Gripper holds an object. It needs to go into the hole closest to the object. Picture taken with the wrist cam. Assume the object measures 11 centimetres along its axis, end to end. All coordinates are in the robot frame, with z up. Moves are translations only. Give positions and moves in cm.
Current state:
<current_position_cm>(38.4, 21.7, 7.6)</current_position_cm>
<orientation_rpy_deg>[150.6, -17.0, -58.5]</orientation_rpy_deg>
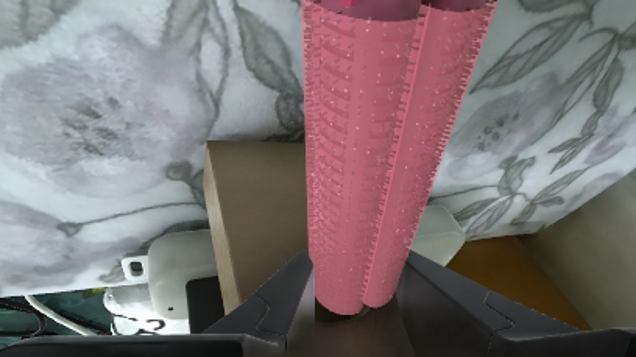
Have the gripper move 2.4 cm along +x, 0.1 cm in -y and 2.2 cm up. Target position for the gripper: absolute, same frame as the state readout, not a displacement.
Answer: (40.8, 21.6, 9.8)
